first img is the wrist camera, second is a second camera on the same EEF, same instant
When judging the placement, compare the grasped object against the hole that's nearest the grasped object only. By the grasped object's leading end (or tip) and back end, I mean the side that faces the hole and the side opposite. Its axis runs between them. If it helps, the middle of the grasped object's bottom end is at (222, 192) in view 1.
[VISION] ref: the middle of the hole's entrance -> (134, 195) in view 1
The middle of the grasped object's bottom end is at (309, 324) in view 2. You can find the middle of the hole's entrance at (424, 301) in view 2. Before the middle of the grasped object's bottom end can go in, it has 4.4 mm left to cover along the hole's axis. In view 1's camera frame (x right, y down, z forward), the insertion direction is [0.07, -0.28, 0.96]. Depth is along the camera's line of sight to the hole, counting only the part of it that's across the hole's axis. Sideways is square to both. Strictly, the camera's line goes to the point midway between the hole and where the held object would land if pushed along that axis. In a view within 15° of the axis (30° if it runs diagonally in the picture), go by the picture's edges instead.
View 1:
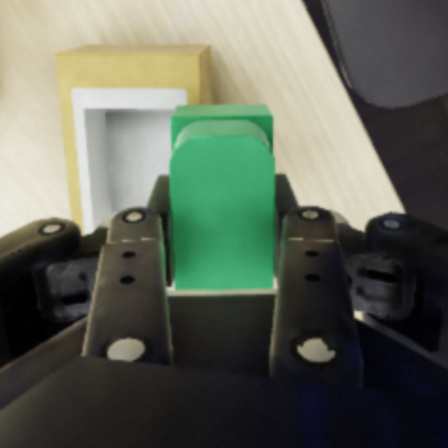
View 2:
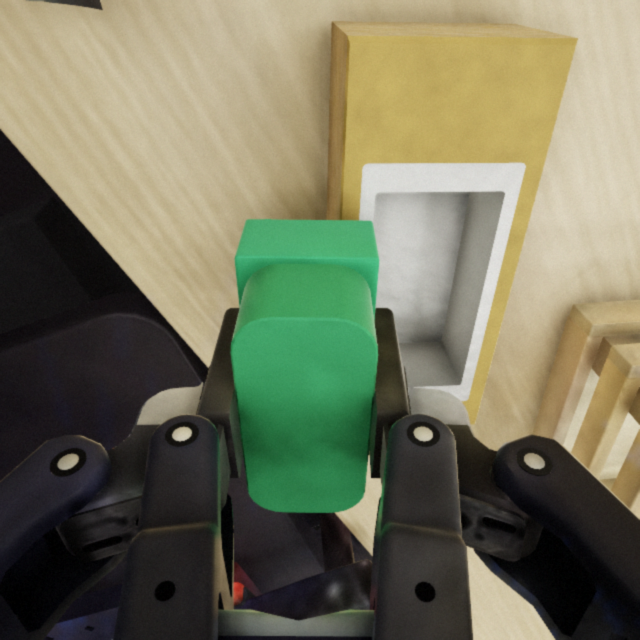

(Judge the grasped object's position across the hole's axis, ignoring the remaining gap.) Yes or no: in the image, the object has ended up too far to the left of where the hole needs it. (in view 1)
No

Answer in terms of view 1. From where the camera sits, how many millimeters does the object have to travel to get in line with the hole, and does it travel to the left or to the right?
28.6 mm, to the left

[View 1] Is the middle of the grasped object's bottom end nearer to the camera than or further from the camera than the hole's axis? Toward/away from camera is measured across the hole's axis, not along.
nearer

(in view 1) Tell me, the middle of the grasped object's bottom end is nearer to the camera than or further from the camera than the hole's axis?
nearer

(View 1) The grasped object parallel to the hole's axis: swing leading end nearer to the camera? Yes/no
yes

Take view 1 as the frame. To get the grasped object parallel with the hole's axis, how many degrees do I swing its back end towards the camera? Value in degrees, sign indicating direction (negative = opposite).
-3

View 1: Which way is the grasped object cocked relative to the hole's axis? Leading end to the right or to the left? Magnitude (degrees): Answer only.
left, 4°

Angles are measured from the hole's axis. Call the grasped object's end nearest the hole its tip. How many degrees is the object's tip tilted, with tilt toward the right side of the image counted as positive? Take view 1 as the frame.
-4°

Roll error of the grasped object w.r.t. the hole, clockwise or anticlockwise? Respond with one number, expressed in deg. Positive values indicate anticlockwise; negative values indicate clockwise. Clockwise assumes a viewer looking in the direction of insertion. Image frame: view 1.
1

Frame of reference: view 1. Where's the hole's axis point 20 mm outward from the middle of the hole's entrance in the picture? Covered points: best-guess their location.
(119, 217)

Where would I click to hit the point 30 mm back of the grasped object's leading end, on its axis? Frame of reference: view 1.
(223, 227)

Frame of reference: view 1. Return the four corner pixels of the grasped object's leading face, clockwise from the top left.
(175, 105), (267, 103), (266, 271), (181, 273)

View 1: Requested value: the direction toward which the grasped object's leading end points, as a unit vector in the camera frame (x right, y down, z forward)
[-0.01, -0.25, 0.97]

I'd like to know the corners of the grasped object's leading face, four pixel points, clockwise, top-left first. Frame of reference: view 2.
(244, 219), (373, 220), (359, 405), (260, 404)

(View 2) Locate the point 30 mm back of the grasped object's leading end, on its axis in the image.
(306, 401)

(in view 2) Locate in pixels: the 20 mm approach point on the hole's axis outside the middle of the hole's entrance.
(443, 344)

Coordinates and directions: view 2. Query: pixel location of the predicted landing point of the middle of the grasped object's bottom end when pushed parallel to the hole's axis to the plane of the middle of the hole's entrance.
(308, 315)

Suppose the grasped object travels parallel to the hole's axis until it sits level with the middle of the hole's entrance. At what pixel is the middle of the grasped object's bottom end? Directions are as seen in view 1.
(223, 187)
